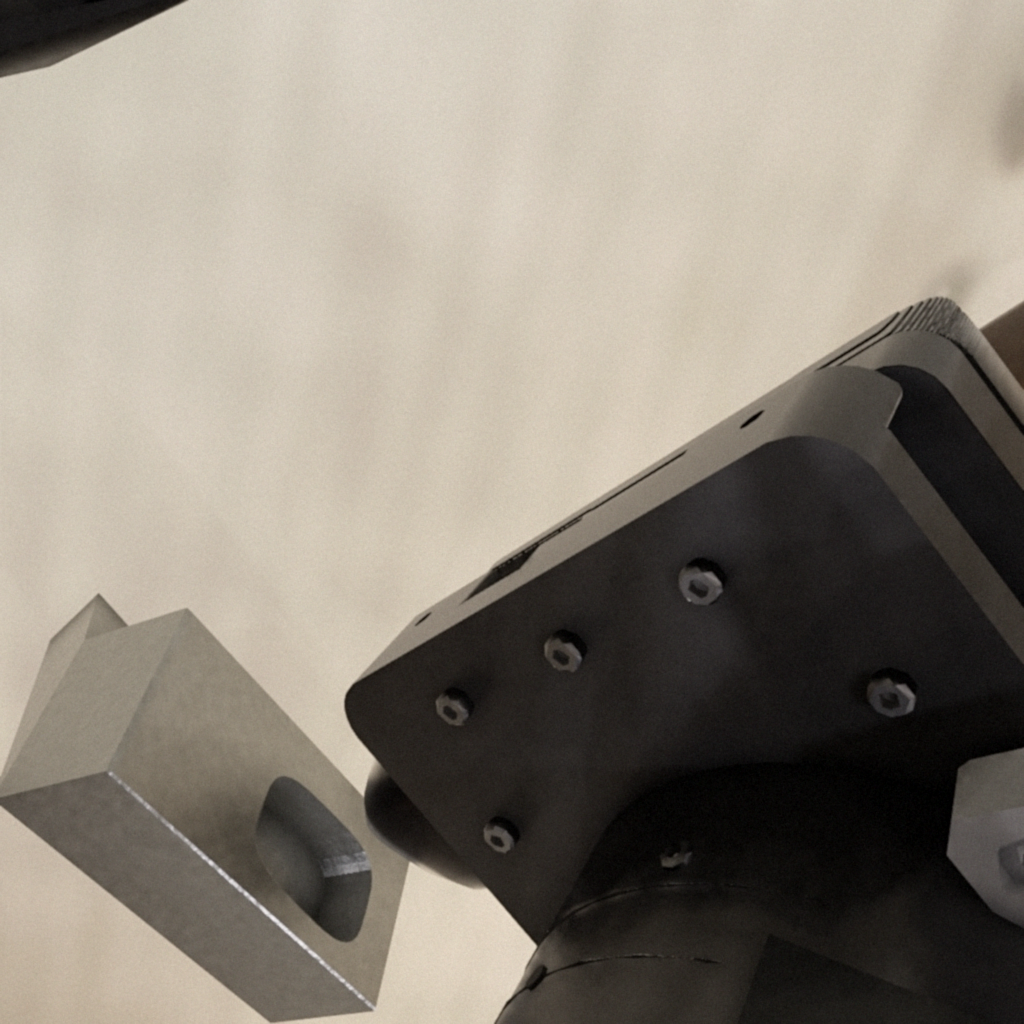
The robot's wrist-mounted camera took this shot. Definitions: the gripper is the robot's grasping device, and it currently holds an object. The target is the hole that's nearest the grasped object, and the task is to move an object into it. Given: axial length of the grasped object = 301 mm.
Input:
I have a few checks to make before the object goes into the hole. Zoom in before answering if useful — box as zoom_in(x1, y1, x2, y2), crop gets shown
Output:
zoom_in(200, 680, 510, 990)
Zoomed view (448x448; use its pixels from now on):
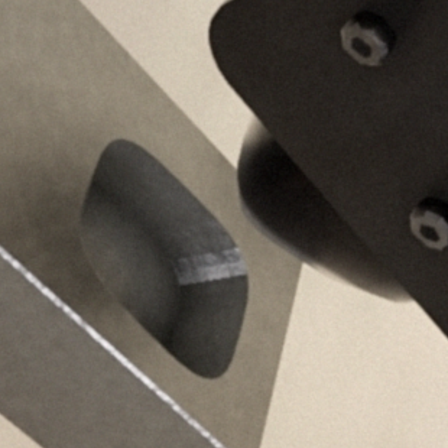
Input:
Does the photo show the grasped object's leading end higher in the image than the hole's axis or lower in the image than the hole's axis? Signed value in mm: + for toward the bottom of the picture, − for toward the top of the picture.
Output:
-2.0
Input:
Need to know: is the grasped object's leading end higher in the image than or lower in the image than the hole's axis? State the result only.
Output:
Higher
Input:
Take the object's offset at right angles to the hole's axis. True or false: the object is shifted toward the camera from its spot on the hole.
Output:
False
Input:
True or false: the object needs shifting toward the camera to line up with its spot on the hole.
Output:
True
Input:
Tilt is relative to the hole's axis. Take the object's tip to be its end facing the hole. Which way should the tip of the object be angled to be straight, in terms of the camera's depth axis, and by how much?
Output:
Toward the camera, 17°
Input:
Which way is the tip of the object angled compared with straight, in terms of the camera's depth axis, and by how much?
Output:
Away from the camera, 17°
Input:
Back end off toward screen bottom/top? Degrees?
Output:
Toward screen top, 12°
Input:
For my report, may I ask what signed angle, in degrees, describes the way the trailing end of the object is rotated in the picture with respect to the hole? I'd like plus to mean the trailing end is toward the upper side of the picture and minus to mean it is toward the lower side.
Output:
+12°
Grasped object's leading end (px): (305, 219)
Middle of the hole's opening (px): (169, 258)
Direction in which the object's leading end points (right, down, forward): [-0.66, 0.50, 0.57]
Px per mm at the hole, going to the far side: 4.0
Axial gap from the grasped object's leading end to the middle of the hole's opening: 13.7 mm
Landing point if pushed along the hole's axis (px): (235, 232)
